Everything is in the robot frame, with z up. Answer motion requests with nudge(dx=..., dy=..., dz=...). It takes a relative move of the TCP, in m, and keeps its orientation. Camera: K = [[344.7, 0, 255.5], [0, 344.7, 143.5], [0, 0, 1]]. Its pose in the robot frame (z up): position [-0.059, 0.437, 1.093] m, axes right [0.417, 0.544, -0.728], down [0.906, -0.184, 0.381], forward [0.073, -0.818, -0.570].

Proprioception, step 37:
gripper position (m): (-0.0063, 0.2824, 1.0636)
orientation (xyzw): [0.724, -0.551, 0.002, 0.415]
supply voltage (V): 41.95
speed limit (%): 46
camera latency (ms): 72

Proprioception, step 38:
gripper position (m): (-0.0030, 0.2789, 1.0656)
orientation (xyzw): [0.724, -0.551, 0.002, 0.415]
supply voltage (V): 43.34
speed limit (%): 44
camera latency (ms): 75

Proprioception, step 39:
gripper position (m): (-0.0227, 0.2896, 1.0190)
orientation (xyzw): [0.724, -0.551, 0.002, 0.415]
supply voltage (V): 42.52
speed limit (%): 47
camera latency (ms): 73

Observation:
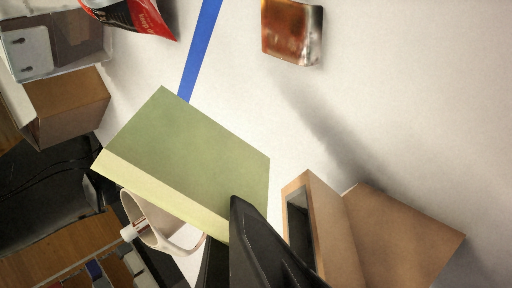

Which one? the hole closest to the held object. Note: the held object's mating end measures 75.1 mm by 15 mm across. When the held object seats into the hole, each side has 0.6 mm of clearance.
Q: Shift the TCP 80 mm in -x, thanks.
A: nudge(dx=-0.0800, dy=0.0000, dz=0.0000)
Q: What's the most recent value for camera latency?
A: 73 ms
